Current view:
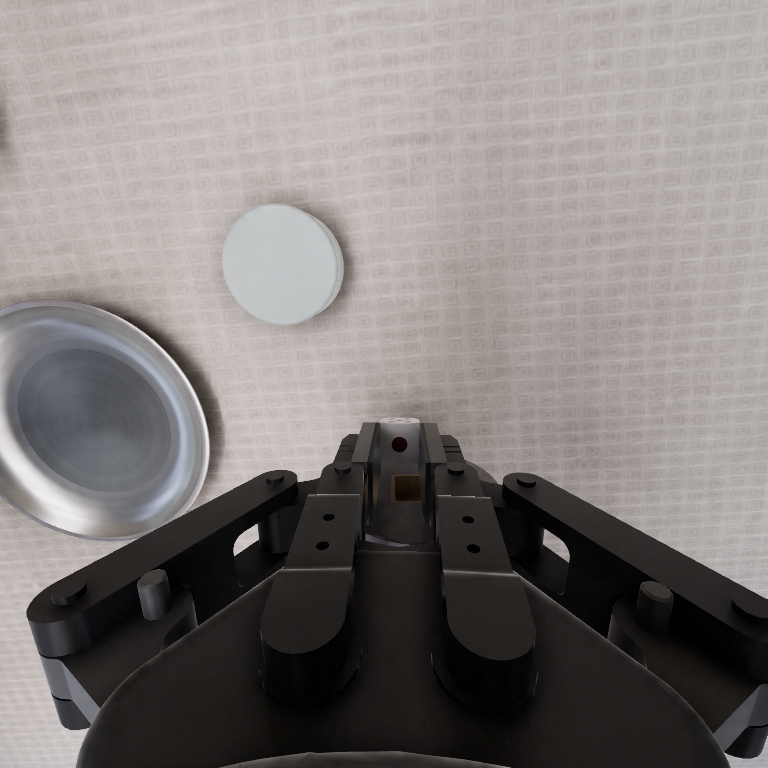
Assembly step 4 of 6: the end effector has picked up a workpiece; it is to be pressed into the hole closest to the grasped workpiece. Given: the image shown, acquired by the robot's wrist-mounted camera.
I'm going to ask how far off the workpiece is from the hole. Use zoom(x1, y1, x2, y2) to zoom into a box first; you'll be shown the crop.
zoom(310, 380, 470, 540)
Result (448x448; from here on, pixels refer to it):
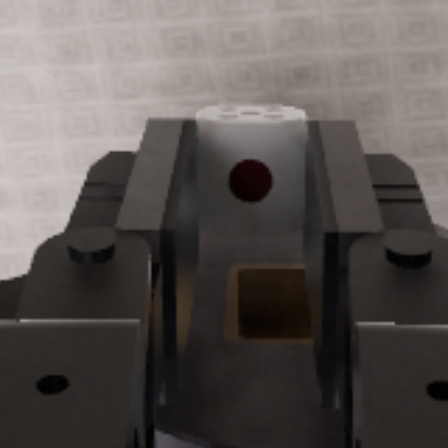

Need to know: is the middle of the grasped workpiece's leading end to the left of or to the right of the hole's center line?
Left

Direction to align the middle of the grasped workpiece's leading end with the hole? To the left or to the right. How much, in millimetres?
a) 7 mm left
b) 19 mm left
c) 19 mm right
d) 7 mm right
d

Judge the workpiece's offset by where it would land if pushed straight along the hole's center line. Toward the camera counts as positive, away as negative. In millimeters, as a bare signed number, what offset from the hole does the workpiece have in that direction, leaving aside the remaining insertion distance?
-8

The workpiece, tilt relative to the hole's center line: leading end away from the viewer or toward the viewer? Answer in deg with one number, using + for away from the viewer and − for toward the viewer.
-12.0

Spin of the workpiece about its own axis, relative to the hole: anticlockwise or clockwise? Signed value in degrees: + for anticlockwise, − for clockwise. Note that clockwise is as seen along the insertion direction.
0.4

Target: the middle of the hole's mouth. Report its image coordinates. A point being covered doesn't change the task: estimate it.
(301, 301)

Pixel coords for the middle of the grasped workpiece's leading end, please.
(251, 223)

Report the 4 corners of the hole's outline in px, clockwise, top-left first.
(237, 268), (362, 269), (373, 338), (234, 337)

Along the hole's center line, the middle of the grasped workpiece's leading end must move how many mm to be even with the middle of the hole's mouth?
8 mm

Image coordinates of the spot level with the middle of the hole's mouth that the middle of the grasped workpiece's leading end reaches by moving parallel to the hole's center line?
(252, 272)

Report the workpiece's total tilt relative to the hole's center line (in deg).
12.0 degrees
